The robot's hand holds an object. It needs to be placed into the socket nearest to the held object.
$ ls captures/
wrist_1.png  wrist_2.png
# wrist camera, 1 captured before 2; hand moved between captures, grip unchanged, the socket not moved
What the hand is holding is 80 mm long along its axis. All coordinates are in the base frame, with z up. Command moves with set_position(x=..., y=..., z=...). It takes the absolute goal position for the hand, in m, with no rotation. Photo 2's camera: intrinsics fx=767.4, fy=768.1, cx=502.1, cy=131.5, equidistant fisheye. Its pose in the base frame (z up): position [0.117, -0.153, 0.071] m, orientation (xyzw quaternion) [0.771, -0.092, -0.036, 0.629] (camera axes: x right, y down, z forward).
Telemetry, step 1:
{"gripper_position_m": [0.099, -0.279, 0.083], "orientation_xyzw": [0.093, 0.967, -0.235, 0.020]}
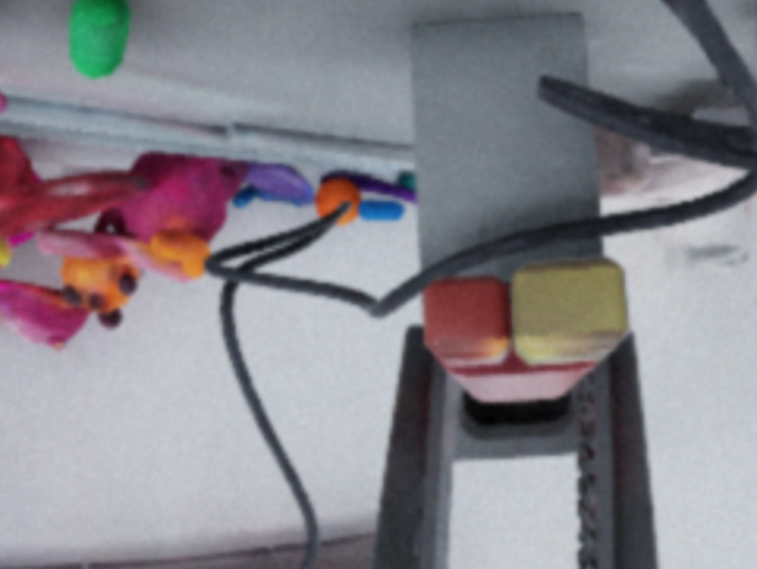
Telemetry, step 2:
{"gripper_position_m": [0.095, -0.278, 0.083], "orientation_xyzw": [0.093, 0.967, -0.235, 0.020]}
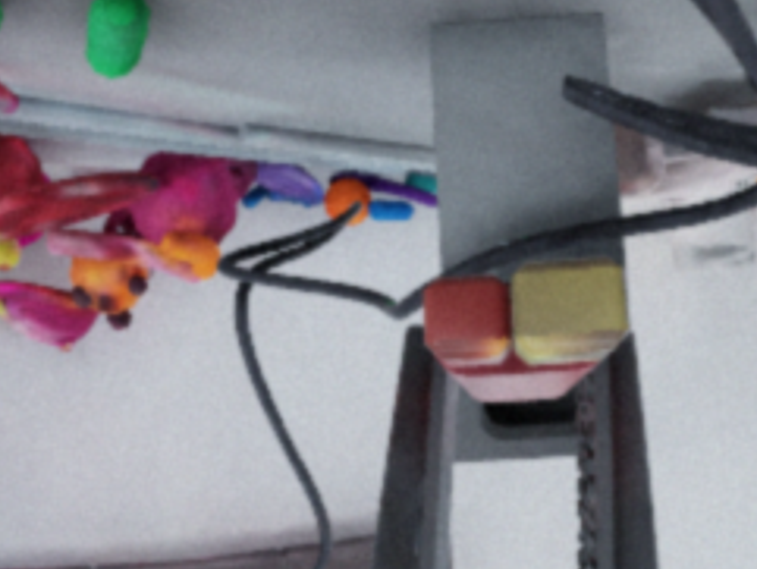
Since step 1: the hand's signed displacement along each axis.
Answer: [-0.004, 0.001, 0.000]
